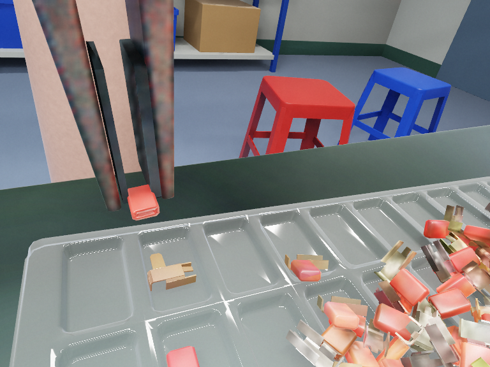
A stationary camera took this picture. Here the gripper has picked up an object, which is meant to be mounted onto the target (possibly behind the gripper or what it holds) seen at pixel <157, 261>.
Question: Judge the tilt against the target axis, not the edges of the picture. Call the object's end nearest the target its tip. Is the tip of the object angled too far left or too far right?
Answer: Too far right

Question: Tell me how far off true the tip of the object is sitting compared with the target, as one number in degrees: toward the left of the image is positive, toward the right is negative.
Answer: -6°

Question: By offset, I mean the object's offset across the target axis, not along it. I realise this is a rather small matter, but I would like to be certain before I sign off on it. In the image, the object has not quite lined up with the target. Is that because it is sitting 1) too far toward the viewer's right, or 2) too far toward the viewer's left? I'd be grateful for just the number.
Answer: 2

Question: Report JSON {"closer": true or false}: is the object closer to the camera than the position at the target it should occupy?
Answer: {"closer": true}
